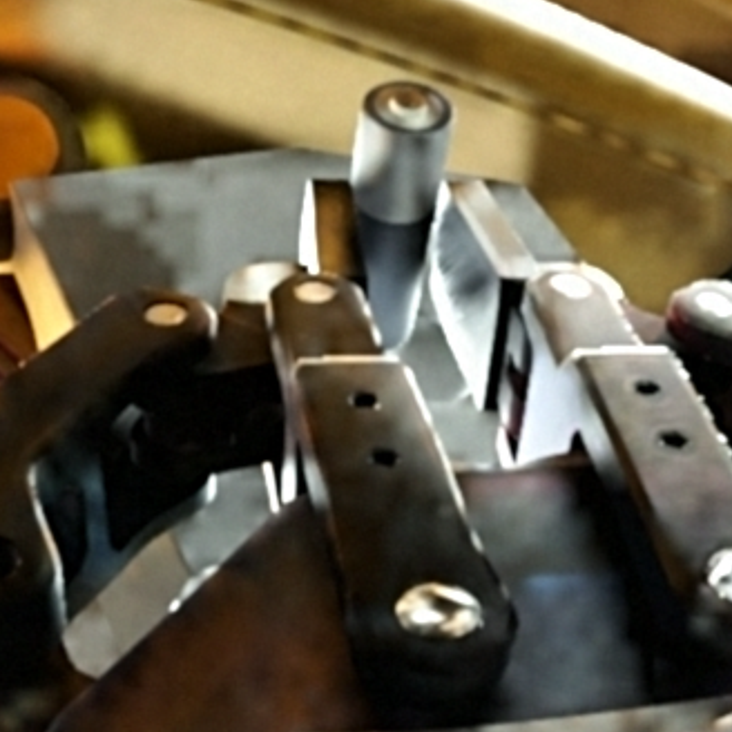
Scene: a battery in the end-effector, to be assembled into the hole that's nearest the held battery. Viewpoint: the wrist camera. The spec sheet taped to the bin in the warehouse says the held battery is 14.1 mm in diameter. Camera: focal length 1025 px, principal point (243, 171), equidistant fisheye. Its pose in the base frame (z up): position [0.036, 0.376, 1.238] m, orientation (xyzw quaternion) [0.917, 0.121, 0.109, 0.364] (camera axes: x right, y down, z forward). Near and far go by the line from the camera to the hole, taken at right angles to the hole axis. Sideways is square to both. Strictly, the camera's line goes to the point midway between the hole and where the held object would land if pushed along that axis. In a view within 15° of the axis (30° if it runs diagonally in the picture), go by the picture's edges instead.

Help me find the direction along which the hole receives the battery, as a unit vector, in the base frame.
[0.00, -1.00, 0.00]
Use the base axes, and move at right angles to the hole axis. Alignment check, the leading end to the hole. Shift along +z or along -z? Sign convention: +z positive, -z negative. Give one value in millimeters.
3.5
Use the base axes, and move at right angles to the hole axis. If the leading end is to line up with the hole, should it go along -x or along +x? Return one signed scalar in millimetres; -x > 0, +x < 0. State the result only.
-12.6
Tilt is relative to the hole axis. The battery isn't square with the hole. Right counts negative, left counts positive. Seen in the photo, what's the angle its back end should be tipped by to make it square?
-14°
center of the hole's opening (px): (428, 358)
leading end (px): (372, 325)
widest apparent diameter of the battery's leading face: 78 px
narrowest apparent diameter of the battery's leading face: 58 px
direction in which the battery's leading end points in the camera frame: [-0.02, 0.76, 0.65]
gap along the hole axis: 4.0 mm
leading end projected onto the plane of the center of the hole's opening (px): (364, 338)
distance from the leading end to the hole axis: 13.1 mm
